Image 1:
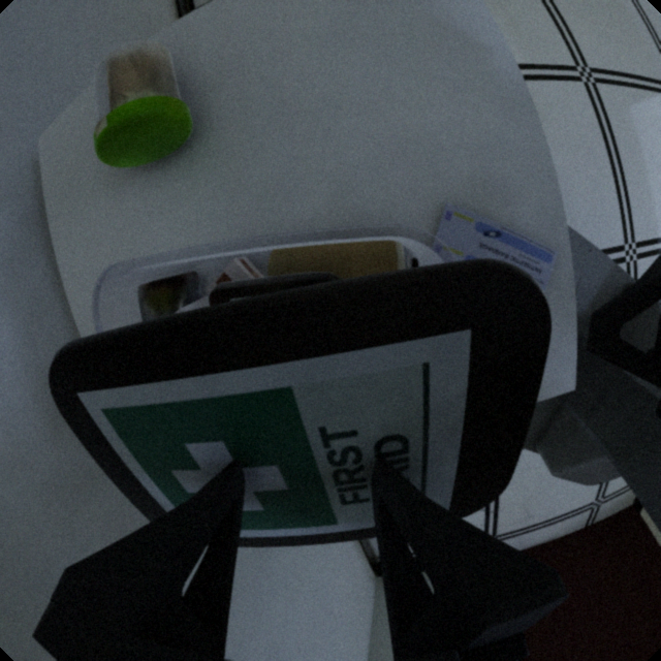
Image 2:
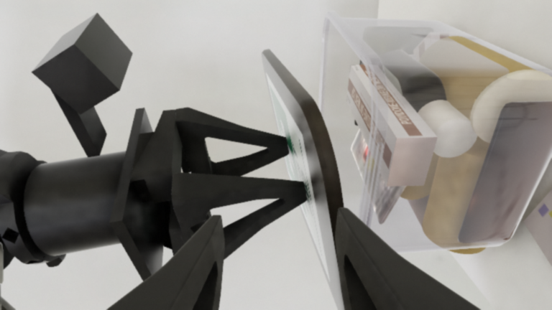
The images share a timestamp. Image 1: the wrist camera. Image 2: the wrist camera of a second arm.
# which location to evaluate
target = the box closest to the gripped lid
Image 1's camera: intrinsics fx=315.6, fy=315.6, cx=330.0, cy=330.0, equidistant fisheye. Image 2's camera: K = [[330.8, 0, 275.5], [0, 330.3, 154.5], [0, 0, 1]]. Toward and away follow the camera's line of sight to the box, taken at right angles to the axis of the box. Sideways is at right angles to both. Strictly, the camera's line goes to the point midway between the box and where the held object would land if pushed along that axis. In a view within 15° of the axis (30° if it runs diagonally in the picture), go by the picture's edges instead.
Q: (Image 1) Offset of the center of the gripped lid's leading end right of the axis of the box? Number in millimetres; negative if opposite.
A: 31
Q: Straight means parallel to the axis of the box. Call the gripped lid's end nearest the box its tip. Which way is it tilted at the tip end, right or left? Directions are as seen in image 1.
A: left
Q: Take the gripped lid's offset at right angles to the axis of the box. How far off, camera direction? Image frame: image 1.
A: 1 mm too far from the camera.
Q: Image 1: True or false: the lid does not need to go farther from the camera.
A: True
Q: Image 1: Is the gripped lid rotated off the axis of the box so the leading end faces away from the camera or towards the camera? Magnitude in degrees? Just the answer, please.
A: Towards, 3.0°
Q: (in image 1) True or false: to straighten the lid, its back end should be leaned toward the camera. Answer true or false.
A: true
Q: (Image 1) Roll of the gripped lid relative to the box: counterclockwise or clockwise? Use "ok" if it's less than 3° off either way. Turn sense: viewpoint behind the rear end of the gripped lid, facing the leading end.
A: Counterclockwise
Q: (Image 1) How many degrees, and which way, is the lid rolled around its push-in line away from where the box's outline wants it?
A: 4.6° counterclockwise.
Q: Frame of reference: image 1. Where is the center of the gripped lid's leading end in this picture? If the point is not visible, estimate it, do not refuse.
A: (295, 461)
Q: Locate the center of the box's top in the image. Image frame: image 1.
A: (248, 390)
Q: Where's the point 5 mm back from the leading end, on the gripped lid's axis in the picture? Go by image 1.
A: (294, 471)
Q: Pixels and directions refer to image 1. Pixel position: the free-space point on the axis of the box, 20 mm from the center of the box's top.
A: (229, 414)
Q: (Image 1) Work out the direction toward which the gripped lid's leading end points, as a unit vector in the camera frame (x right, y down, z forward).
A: [-0.04, -0.45, 0.89]
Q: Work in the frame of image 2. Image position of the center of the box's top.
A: (333, 120)
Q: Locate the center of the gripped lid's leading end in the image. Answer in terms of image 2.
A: (302, 160)
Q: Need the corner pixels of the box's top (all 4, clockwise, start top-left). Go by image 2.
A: (322, 5), (381, 74), (349, 286), (316, 137)
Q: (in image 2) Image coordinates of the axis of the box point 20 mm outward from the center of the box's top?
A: (306, 121)
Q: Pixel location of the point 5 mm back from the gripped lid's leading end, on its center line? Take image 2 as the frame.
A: (295, 162)
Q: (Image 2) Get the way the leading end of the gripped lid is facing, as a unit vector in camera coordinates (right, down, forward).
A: [0.97, -0.25, 0.04]
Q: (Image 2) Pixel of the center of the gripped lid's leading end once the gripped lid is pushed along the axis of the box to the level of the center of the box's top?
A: (337, 159)
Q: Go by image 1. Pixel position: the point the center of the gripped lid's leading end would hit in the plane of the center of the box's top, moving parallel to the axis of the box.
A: (308, 426)
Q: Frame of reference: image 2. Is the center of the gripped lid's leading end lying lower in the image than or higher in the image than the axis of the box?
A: Lower
